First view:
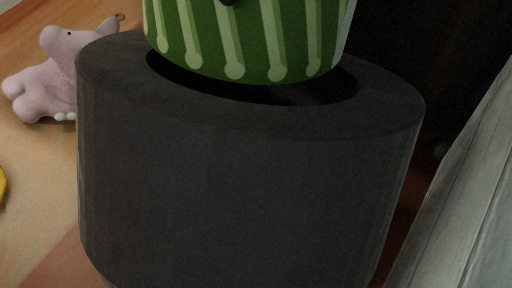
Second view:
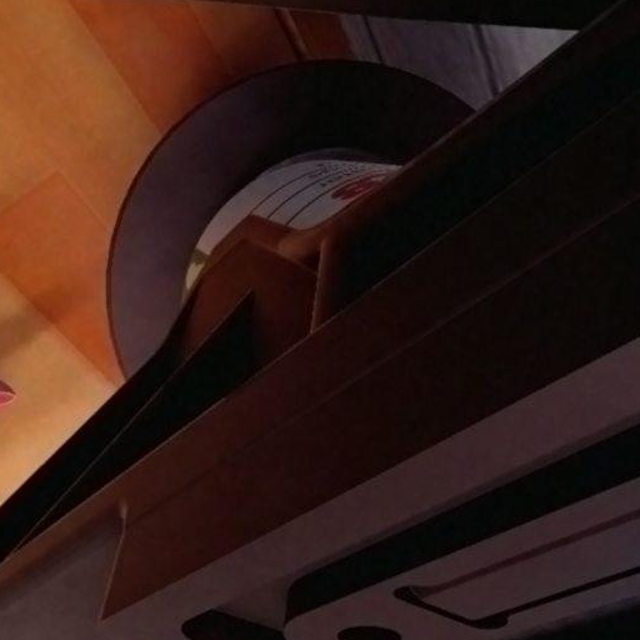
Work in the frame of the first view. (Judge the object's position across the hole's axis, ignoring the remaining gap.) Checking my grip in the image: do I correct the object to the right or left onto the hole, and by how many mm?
Right, 4.7 mm

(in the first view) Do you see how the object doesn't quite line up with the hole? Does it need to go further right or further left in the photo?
It needs to go further right.

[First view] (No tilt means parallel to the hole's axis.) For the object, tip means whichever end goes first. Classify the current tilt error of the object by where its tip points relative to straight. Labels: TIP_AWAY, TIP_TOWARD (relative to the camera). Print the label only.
TIP_AWAY

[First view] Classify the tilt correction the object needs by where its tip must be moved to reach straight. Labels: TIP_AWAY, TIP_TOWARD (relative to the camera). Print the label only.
TIP_TOWARD

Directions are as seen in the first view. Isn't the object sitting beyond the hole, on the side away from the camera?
Yes
